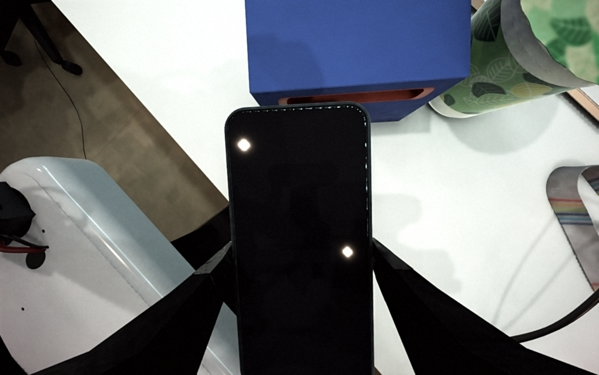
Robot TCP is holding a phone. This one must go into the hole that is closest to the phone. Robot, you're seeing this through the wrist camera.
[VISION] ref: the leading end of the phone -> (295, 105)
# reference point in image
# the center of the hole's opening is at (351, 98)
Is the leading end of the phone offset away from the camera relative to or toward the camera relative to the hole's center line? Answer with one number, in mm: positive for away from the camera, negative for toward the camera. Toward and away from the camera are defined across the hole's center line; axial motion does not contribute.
-20.2

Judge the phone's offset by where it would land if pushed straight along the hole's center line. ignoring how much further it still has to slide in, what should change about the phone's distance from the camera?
make it farther

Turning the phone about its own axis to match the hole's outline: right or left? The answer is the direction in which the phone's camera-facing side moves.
Left

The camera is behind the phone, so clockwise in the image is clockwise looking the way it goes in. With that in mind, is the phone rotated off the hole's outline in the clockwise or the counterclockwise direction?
It's rotated off in the clockwise direction.

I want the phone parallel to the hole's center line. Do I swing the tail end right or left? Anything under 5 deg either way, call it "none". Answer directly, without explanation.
none
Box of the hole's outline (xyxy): [287, 88, 422, 106]
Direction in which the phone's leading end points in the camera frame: [-0.04, -1.00, -0.06]
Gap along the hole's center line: 8.9 mm
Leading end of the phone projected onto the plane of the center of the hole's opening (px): (294, 89)
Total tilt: 0.3 deg
